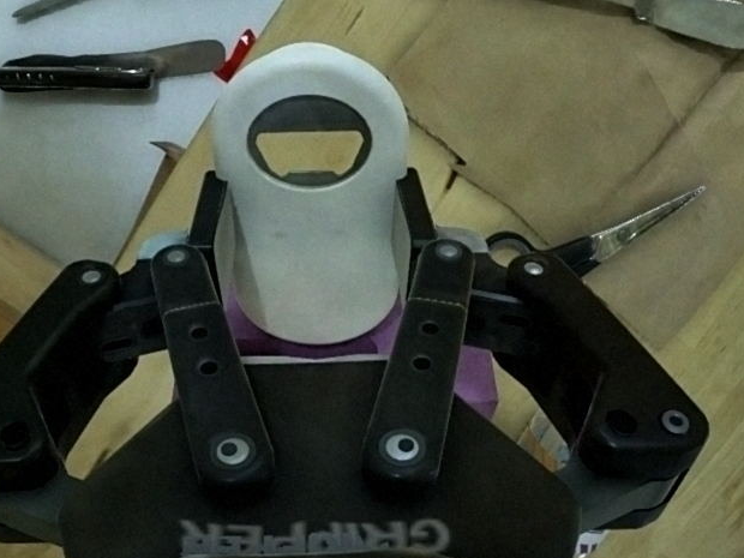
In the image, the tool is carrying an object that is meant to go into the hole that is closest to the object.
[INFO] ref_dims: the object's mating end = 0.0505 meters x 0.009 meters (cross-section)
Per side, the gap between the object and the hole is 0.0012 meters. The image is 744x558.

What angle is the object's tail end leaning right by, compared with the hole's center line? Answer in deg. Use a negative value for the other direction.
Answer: 0

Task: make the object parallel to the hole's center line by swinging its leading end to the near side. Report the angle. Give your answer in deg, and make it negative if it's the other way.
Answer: -5

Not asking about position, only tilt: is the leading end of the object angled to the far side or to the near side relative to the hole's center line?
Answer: Near side

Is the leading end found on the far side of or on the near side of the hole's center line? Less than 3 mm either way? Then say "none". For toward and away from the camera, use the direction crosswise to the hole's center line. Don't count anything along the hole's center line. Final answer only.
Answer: Far side

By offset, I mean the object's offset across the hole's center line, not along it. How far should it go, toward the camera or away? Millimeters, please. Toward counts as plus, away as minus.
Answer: +5 mm
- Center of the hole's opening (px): x=297, y=353
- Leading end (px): x=318, y=338
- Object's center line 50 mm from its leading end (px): x=313, y=226
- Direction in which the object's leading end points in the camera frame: [0.02, 0.74, 0.67]

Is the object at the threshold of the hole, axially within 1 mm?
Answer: Yes
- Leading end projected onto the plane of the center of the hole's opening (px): x=318, y=339
